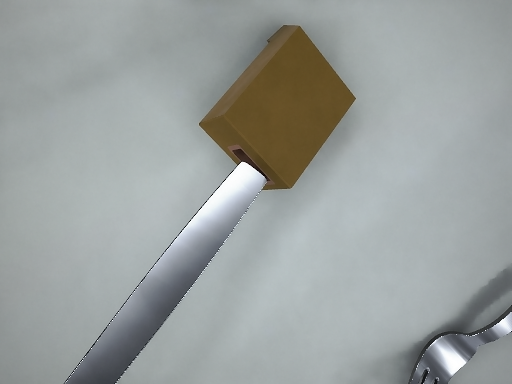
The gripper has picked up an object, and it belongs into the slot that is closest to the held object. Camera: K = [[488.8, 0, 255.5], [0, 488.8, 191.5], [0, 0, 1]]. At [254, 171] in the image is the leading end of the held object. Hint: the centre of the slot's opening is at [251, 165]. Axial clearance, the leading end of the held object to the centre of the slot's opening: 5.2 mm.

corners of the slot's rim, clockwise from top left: [231, 150], [240, 148], [271, 180], [260, 181]
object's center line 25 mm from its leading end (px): [205, 235]
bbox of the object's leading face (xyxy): [239, 159, 268, 182]
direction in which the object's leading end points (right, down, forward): [0.56, -0.74, 0.37]
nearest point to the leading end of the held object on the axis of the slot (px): [241, 177]
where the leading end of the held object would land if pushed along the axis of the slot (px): [263, 158]
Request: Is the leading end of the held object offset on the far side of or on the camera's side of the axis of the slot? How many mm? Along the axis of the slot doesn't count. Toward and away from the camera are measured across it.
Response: 10 mm to the camera's side
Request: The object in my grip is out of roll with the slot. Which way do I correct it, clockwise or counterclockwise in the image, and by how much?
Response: Clockwise, by 23°.
